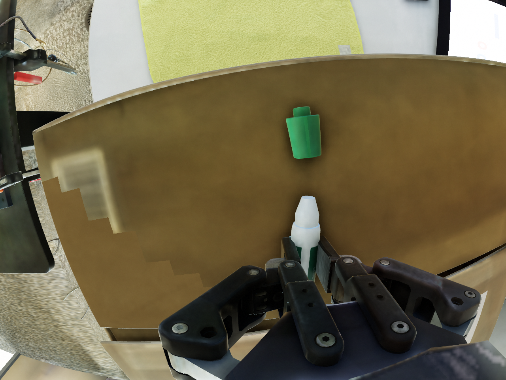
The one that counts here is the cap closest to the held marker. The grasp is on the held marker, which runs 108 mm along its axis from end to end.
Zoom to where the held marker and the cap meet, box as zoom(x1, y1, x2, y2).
zoom(210, 130, 380, 300)
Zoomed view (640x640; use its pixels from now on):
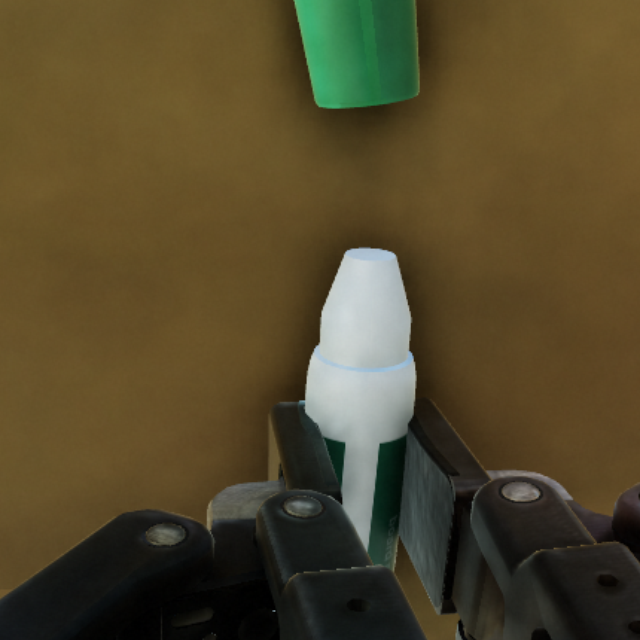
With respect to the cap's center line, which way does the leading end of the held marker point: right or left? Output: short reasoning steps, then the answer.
Leading end at (370,254)
30 mm back along its center line: (357,429)
If it were straight, that would be at (385,426)
The difference has a component of 28.4 px left
At about 6.0 px/mm, that's 28.4 / 6.0 = 4.7 mm
Its tail end leans asin(4.7 / 30) = 9° that way, so its leading end points right
Answer: Right
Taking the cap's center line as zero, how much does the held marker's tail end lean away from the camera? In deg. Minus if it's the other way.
-2
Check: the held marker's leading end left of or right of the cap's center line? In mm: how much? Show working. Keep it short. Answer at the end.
Leading end at (370,254), cap at (367,98)
Gap along the axis ≈ 24.0 mm
Pushed straight in, it lands at (354,102)
Its miss has a component of 14.2 px left
Scale that way ≈ 6.53 px/mm
Offset = 14.2 / 6.53 = 2.2 mm
Answer: Left, 2.2 mm
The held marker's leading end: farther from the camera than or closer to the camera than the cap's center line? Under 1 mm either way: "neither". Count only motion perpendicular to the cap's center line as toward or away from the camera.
Closer
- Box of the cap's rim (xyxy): [320, 91, 414, 107]
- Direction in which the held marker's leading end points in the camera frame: [0.01, -0.97, -0.23]
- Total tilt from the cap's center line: 9°
